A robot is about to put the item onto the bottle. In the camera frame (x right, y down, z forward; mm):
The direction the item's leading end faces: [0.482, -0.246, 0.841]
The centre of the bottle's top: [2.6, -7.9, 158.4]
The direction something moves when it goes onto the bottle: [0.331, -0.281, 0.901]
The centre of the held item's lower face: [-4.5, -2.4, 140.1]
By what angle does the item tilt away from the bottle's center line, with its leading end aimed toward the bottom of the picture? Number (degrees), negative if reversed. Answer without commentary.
1

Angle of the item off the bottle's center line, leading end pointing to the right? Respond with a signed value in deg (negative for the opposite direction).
10

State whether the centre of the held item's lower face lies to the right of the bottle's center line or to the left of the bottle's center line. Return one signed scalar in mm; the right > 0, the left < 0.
-0.4
